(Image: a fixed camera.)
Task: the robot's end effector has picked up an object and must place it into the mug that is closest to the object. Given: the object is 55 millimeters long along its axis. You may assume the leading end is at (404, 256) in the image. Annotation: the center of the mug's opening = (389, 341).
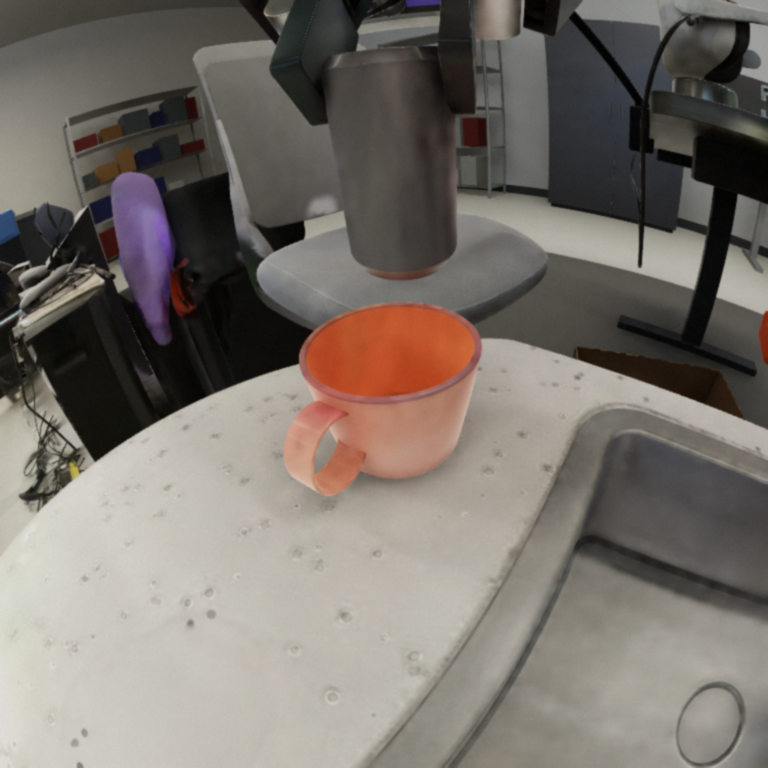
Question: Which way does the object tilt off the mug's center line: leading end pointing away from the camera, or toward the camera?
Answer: away
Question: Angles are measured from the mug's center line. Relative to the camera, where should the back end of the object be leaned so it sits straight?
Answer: Away from the camera
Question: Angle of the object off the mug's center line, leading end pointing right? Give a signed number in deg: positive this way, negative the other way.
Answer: +0.4
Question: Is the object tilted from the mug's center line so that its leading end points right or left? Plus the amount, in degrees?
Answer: right, 0.4°
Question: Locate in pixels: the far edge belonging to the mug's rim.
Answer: (387, 304)
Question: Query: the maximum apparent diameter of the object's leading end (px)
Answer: 91 px
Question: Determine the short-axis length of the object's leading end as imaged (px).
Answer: 45 px
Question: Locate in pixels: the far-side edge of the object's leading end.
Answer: (401, 236)
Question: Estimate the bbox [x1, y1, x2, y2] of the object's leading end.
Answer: [359, 236, 450, 281]
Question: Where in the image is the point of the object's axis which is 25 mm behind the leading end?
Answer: (396, 169)
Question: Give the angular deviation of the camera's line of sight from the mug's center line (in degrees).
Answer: 59.0°
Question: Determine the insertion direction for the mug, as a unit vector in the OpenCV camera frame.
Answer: [0.10, 0.79, 0.61]
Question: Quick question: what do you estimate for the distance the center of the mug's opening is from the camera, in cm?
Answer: 11.7 cm
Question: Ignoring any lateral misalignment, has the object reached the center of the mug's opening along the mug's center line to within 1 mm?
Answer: no
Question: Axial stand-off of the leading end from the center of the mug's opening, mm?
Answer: 27 mm
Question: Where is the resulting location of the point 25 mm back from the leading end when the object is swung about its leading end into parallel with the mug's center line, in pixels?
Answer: (396, 166)
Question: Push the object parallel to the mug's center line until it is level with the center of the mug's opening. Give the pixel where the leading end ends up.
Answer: (411, 341)
